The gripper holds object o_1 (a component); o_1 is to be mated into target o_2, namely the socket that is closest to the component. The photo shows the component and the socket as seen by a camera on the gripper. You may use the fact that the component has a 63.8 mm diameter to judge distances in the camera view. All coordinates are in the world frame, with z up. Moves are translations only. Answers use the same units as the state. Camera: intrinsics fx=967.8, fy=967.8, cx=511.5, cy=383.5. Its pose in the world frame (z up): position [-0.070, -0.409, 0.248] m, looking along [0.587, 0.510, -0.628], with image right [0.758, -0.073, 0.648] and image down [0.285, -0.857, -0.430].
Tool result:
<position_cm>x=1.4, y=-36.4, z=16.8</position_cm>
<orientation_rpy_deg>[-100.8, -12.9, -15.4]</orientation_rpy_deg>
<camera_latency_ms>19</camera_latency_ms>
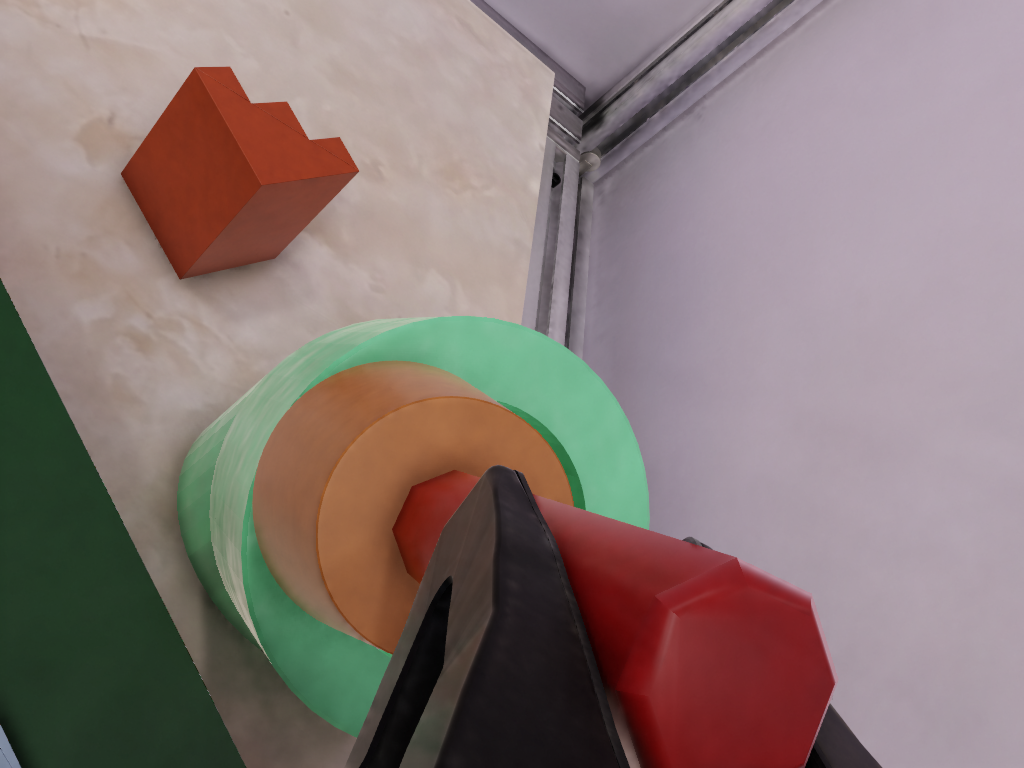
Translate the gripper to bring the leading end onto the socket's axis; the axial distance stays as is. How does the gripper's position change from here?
x=2.1, y=-0.6, z=0.1
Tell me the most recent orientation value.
[-100.8, -12.9, -15.4]
